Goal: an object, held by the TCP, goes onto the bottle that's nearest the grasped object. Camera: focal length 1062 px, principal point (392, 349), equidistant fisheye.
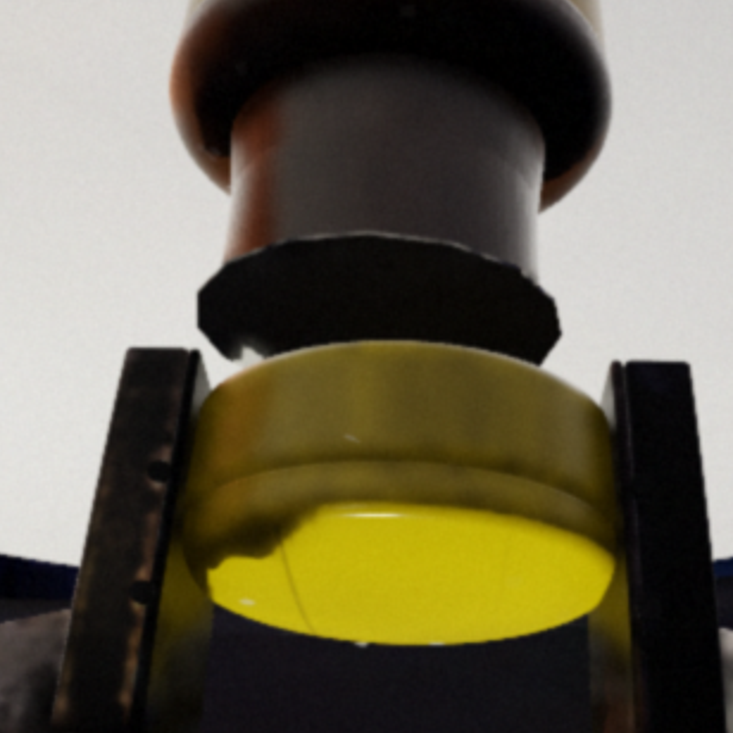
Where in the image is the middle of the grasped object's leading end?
(403, 447)
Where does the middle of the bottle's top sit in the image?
(377, 332)
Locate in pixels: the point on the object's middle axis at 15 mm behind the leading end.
(397, 597)
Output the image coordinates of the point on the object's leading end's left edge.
(198, 436)
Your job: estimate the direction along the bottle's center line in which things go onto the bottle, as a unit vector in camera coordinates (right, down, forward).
[0.04, -0.90, 0.43]
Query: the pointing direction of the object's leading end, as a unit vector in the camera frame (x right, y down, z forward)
[0.04, -0.86, 0.51]
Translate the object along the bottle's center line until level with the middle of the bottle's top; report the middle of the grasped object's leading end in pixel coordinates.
(407, 334)
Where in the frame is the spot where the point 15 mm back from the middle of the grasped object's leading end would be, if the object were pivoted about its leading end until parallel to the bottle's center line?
(397, 601)
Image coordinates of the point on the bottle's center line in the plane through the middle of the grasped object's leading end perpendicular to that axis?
(371, 445)
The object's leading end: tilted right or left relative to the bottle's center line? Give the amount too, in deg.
0°
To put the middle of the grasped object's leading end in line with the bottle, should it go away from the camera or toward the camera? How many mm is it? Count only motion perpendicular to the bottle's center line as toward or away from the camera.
toward, 0.3 mm
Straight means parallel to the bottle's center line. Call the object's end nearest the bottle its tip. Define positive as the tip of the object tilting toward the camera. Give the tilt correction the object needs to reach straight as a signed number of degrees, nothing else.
5
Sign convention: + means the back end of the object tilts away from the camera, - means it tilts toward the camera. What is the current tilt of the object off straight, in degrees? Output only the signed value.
-5
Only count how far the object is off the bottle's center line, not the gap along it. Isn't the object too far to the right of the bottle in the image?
Yes
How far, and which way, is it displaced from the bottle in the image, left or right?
3.0 mm right
